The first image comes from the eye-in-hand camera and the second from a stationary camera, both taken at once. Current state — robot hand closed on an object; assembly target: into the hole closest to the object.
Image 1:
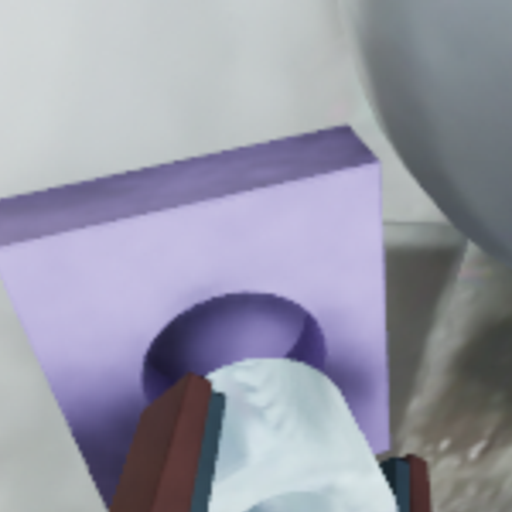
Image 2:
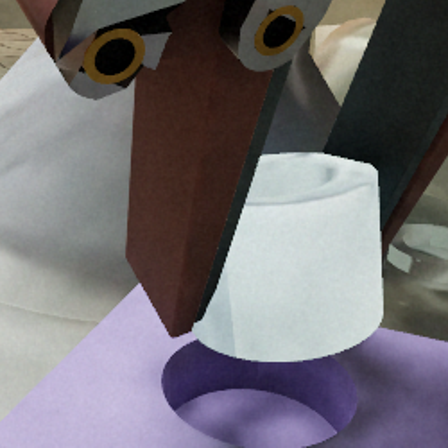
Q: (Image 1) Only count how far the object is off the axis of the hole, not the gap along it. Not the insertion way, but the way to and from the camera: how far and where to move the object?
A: 3.7 mm closer to the camera
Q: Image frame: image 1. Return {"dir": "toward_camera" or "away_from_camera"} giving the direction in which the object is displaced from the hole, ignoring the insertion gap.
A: {"dir": "away_from_camera"}
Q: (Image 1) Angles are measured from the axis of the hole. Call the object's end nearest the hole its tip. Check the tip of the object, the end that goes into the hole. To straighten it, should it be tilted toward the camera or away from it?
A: Toward the camera
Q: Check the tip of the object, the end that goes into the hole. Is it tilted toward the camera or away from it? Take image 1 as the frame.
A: Away from it
